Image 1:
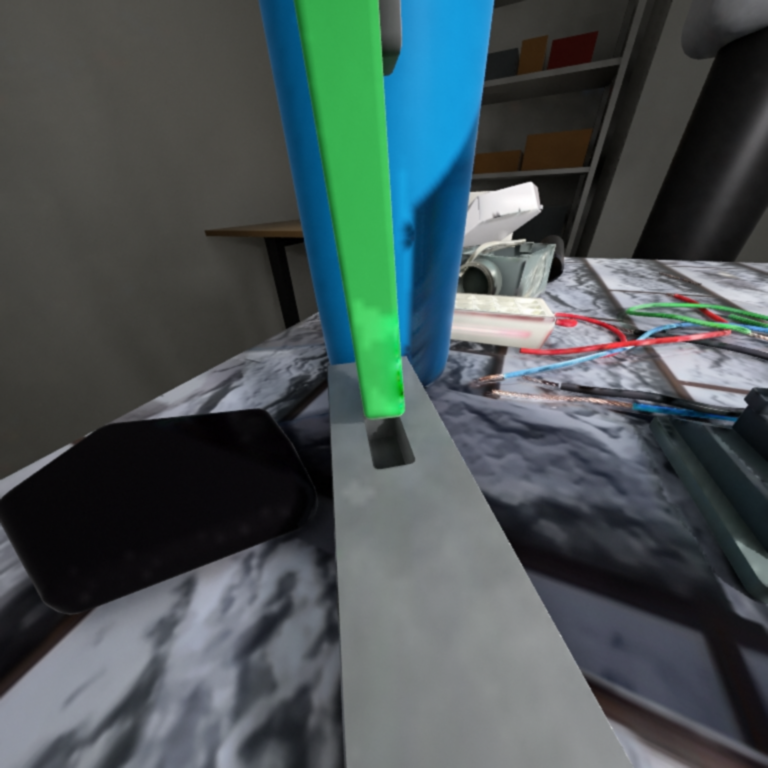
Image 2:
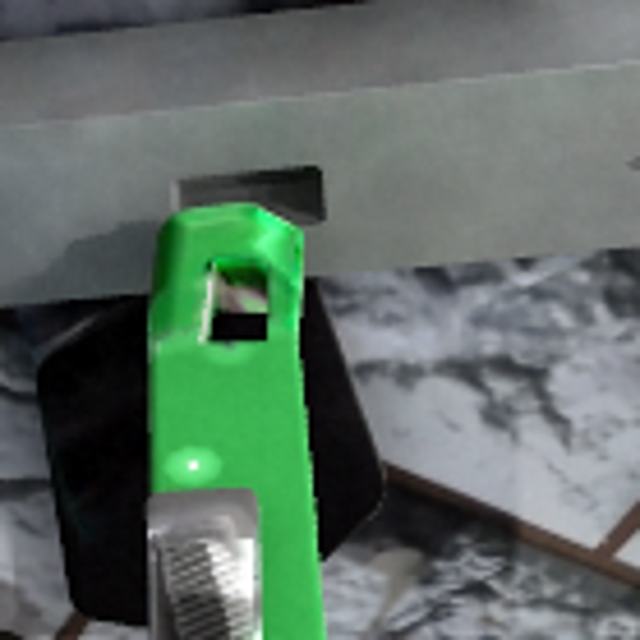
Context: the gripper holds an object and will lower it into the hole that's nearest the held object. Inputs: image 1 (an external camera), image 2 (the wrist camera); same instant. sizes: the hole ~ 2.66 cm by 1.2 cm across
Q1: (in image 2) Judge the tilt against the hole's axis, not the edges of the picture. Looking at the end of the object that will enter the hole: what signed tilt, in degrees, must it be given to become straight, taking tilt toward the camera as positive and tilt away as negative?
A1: -3°
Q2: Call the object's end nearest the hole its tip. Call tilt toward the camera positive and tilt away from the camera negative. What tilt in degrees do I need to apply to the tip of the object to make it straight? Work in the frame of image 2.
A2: -3°
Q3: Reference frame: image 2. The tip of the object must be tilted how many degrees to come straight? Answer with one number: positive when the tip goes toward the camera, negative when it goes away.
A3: -3°
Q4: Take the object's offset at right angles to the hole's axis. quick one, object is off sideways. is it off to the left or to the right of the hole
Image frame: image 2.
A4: to the left
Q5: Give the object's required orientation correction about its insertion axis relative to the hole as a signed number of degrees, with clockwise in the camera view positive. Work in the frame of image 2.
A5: -6°
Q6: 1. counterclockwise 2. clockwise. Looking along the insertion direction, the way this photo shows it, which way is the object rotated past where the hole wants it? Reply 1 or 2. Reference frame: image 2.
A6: 2
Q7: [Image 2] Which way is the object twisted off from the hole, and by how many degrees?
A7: Clockwise, 6°
